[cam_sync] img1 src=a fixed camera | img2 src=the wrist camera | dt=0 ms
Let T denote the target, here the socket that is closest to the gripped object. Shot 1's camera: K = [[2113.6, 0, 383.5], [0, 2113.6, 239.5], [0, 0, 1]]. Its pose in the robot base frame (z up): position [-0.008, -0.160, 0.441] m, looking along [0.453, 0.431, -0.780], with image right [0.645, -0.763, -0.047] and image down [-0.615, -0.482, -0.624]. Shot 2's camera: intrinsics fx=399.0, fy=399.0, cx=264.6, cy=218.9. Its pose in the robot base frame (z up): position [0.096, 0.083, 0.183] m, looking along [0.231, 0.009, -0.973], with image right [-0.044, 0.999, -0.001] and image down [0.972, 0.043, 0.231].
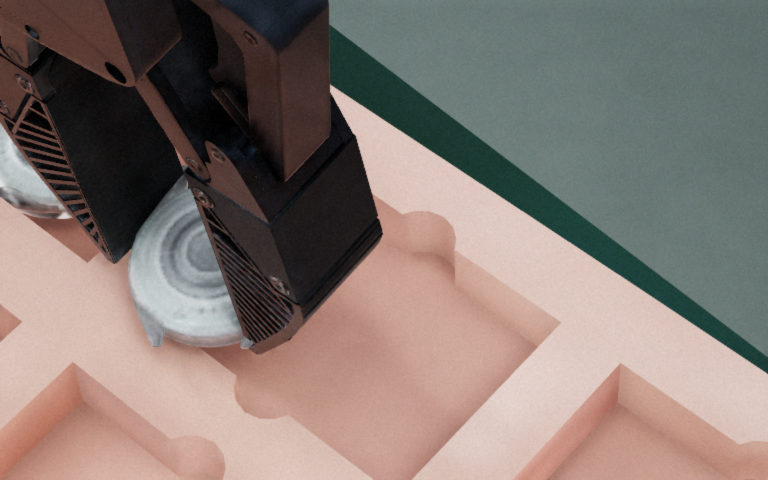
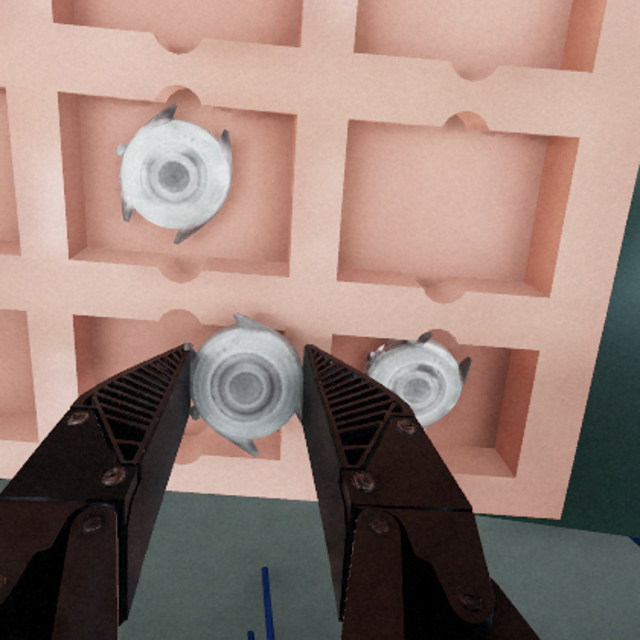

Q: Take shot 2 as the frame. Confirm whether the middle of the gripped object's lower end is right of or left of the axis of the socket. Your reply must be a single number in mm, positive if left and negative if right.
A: -24.2
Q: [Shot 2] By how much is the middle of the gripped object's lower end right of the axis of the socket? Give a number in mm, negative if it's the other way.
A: +24.2
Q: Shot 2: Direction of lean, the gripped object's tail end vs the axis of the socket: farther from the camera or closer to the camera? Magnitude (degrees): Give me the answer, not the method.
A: 10° closer
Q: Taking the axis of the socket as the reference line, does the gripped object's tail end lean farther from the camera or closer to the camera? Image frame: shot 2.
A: Closer
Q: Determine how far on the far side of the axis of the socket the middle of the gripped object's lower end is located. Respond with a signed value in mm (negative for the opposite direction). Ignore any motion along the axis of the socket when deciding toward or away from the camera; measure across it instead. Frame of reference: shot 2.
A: -17.7
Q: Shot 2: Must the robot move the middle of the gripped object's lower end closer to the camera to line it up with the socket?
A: No
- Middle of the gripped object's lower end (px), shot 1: (221, 271)
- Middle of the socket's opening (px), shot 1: (347, 311)
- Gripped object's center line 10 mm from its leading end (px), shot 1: (212, 250)
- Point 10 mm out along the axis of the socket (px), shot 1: (344, 286)
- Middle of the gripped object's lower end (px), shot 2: (247, 375)
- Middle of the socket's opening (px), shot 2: (181, 390)
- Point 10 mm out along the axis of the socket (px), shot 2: (176, 406)
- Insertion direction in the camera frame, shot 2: [0.00, -0.23, 0.97]
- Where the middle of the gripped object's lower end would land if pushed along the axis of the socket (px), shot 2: (248, 363)
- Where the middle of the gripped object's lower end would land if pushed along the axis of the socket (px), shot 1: (225, 292)
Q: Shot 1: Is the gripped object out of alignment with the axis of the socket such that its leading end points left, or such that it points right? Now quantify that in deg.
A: 7° right
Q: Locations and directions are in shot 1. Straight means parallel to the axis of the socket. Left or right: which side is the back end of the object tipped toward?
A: Left
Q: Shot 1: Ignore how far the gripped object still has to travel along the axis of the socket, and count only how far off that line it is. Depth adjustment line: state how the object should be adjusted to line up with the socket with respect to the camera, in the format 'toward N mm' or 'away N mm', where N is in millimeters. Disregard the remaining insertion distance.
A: toward 10.9 mm
